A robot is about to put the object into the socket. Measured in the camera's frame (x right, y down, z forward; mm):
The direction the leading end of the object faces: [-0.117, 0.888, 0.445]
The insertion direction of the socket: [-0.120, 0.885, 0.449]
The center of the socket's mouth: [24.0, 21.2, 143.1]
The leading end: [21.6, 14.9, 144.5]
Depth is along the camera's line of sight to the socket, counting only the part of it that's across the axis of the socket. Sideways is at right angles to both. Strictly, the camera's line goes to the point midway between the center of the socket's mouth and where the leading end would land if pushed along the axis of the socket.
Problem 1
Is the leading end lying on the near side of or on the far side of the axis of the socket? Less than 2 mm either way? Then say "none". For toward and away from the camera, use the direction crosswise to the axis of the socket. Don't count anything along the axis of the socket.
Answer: Far side
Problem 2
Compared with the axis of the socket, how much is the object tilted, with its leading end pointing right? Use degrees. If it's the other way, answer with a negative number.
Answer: 0
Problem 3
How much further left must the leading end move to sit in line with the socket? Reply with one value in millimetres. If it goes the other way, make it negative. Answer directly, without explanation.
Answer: -4.0
